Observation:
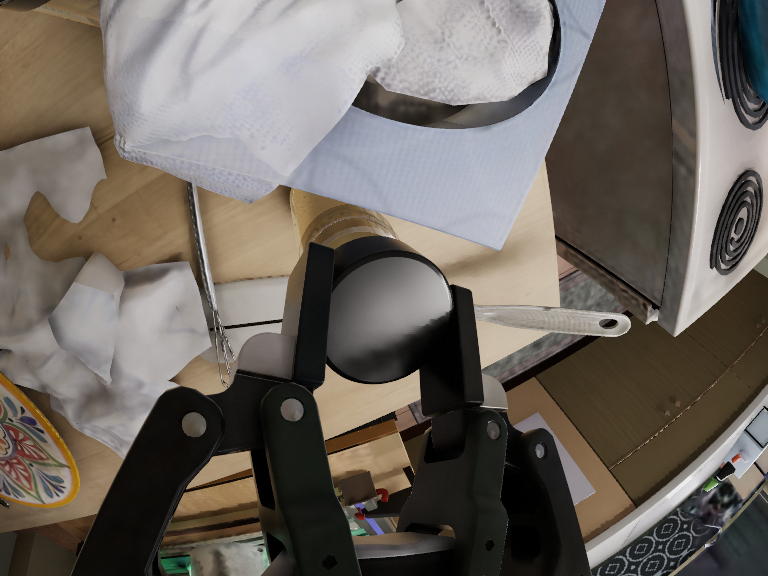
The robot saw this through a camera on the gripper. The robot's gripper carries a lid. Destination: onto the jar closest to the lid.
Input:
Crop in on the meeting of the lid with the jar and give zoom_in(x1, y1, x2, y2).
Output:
zoom_in(280, 180, 490, 390)
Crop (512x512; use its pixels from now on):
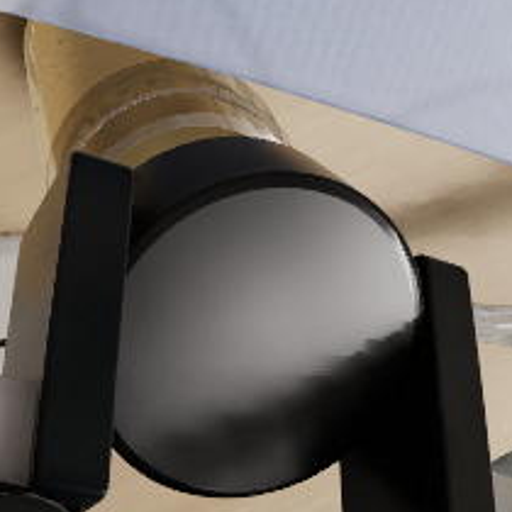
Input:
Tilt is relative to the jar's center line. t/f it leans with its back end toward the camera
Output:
true
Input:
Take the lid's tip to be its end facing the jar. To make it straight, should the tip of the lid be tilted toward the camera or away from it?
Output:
The tip should be tilted 6° toward the camera.
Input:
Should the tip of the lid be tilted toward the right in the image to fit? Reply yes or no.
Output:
yes
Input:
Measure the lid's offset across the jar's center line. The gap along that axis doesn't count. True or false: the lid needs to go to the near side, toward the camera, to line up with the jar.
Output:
False
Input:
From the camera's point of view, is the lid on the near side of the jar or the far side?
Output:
The near side.
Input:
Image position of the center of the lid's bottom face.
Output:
[221, 295]
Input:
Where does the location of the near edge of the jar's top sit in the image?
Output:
[144, 124]
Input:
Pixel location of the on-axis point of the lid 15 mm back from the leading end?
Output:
[262, 346]
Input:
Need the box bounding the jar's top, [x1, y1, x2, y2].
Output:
[69, 113, 309, 332]
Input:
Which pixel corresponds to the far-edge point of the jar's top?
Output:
[234, 320]
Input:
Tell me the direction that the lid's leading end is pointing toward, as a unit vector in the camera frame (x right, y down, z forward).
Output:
[-0.34, -0.35, 0.87]
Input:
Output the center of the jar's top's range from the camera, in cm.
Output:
13.6 cm
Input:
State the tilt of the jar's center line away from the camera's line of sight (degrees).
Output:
30°
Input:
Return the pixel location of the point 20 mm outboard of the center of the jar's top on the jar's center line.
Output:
[224, 299]
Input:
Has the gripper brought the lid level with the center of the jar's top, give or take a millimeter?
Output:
no
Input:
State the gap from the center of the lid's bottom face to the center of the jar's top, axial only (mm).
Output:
21.4 mm
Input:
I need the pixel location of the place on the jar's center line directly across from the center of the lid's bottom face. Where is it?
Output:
[227, 305]
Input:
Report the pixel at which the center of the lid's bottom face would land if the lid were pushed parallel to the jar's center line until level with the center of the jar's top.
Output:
[186, 220]
